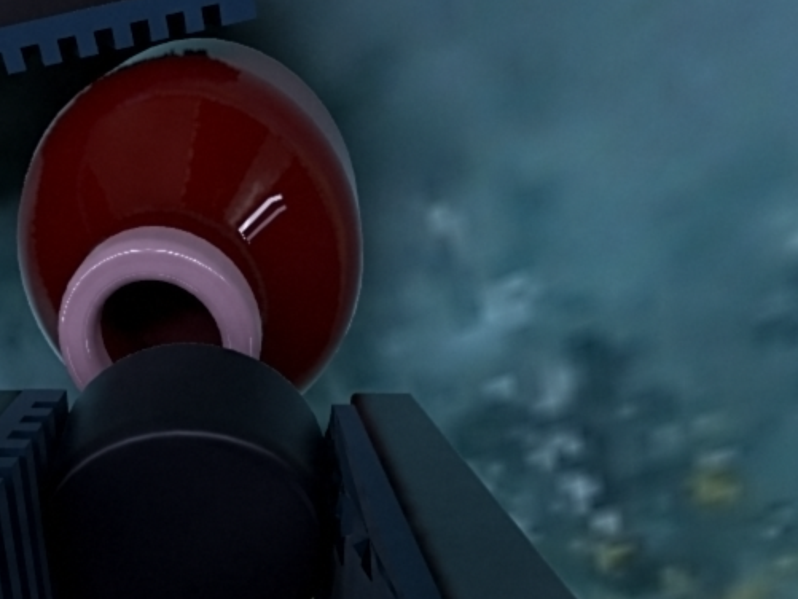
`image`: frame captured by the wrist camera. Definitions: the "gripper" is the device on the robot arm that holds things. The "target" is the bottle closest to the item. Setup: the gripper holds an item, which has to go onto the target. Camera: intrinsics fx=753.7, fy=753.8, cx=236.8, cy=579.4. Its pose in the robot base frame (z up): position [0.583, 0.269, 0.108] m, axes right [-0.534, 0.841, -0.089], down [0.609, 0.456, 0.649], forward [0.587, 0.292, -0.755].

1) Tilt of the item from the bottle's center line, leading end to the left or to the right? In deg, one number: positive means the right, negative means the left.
-4.7
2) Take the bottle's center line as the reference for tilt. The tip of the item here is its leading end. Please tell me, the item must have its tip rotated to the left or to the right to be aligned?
To the right.
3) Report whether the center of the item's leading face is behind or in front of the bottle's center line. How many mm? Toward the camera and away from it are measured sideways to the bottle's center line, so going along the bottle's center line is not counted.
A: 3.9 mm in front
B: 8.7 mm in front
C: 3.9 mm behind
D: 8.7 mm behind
C
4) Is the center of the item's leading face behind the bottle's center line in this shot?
Yes
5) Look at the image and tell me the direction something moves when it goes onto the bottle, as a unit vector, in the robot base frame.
[0.00, 0.00, -1.00]
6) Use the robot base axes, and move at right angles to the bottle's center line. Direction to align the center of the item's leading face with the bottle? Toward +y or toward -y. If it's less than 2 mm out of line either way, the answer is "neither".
-y
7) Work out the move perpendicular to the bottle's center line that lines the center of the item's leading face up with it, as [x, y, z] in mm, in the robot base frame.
[-2.1, -8.0, 0.0]
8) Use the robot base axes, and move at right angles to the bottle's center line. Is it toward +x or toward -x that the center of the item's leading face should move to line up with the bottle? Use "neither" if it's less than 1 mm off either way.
-x
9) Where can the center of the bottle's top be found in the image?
[155, 351]
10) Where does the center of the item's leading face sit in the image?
[194, 466]
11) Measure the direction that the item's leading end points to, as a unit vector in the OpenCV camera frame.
[0.01, -0.67, 0.75]
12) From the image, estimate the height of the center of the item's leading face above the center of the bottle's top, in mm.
12.7 mm
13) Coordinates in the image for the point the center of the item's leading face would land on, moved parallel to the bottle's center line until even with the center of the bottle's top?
[209, 405]
